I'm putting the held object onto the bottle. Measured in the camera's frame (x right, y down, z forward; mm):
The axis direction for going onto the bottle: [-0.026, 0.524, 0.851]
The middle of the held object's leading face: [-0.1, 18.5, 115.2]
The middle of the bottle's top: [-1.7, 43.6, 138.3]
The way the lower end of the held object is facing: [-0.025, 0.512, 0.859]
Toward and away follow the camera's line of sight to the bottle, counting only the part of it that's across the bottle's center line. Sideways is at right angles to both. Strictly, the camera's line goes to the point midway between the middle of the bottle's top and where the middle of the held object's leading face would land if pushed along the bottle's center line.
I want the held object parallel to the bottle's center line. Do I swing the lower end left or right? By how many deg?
0°

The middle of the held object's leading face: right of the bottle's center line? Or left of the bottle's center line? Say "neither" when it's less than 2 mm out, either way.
neither

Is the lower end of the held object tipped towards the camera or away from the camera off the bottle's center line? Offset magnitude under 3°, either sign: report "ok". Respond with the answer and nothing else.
ok

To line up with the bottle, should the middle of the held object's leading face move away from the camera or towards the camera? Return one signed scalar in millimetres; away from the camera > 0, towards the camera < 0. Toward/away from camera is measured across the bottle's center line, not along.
-9.4
